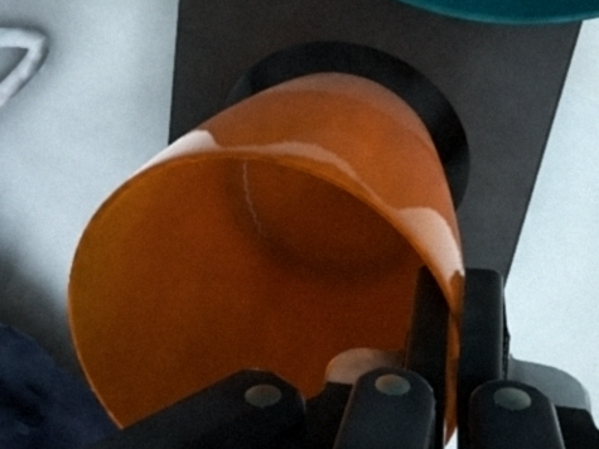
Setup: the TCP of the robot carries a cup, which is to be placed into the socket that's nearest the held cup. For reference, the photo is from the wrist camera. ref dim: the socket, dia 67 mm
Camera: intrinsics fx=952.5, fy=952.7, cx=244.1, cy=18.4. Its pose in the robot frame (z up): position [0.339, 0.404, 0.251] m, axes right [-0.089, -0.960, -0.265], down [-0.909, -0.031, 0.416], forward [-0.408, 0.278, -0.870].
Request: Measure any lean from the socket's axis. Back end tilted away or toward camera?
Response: toward
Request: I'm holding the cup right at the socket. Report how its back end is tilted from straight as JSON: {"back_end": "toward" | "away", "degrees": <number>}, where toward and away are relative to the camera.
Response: {"back_end": "toward", "degrees": 7}
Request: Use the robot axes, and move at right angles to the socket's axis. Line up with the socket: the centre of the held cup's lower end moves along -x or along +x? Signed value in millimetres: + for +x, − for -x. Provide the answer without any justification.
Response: +0.1
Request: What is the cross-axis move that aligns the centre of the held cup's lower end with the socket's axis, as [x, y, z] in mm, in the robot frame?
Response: [0.1, 0.4, 0.0]
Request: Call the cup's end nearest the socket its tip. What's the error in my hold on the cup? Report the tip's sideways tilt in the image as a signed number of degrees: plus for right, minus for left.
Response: 3°
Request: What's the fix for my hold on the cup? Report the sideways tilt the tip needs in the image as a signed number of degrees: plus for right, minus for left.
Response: -3°
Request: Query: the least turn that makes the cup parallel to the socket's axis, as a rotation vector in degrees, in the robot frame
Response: [1, -8, 0]
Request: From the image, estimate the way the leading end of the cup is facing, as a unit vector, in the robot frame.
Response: [-0.14, -0.02, -0.99]
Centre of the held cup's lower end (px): (339, 163)
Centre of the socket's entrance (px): (340, 154)
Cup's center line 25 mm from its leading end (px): (317, 208)
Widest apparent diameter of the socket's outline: 256 px
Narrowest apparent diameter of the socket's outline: 209 px
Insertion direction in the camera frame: [0.27, -0.42, 0.87]
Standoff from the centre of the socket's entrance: 4.1 mm
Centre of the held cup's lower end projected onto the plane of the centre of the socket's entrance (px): (341, 155)
